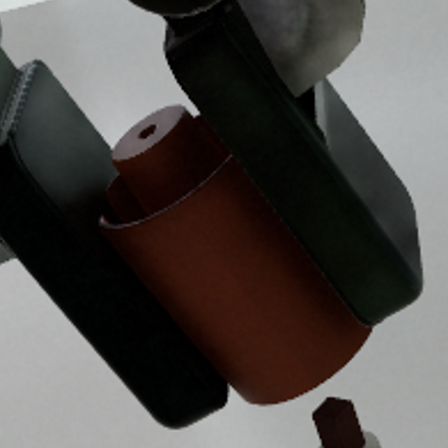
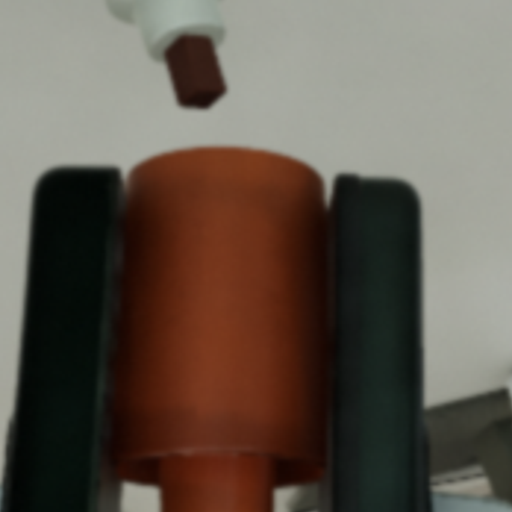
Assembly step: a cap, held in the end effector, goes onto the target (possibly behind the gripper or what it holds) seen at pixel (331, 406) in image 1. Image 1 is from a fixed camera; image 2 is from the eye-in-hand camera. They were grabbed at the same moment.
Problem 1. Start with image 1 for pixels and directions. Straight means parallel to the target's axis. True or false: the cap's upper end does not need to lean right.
false
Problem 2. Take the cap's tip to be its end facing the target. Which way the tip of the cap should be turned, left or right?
It should be turned to the left.
